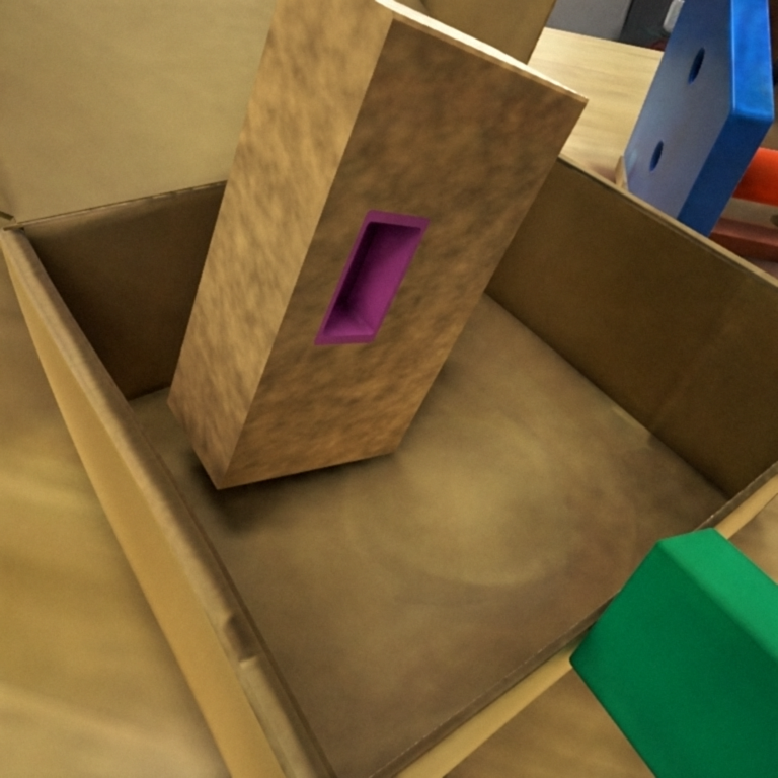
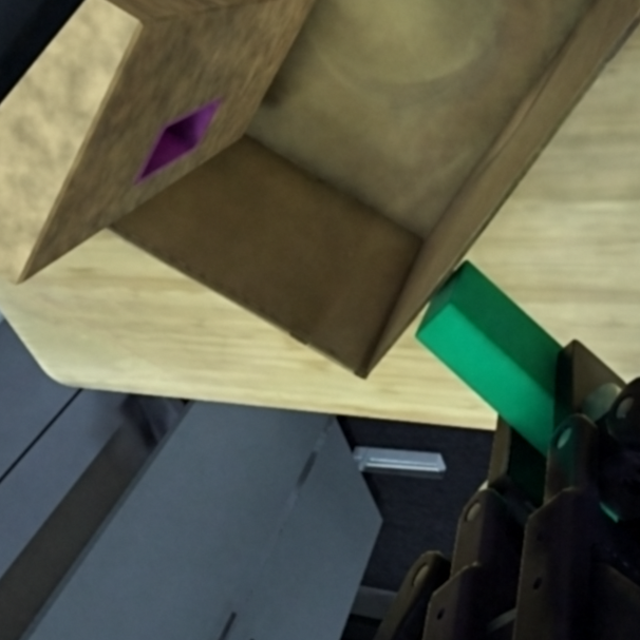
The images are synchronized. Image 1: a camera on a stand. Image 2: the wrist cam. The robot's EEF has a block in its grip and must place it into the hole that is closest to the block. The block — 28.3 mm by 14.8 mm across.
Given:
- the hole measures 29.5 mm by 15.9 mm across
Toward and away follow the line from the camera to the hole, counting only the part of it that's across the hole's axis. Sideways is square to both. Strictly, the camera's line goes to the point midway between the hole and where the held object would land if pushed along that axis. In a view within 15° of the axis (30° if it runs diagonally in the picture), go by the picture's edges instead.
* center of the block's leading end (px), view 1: (637, 594)
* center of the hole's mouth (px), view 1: (370, 283)
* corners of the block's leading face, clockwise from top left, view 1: (657, 537), (713, 524), (621, 639), (564, 660)
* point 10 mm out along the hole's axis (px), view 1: (396, 308)
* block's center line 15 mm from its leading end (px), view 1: (714, 679)
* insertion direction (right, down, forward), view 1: [-0.56, -0.64, 0.52]
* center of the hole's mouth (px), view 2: (181, 138)
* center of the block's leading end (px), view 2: (441, 294)
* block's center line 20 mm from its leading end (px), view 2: (493, 342)
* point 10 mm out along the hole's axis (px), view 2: (213, 157)
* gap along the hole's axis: 0.0826 m
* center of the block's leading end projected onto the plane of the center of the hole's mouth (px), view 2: (185, 140)
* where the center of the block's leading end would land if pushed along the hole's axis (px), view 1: (356, 298)

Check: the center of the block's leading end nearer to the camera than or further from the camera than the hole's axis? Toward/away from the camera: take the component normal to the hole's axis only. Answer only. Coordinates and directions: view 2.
further

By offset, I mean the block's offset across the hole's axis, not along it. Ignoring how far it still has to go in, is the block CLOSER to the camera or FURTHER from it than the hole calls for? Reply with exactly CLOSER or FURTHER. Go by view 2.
FURTHER

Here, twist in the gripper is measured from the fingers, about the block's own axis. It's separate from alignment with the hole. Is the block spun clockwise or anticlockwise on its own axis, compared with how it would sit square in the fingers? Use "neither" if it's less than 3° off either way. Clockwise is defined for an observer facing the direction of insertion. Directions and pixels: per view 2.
neither

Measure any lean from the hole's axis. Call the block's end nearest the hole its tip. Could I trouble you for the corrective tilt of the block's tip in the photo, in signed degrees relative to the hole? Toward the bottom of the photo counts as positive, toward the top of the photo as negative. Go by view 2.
+11°

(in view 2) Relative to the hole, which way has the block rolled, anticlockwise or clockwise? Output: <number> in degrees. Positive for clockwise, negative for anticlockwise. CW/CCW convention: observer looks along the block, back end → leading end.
-2

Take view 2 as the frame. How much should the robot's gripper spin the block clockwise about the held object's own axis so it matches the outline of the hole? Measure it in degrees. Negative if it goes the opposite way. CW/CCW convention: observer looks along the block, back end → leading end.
2

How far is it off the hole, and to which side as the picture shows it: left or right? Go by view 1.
4.8 mm to the left

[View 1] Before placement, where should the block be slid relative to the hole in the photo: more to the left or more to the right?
It should be slid more to the right.
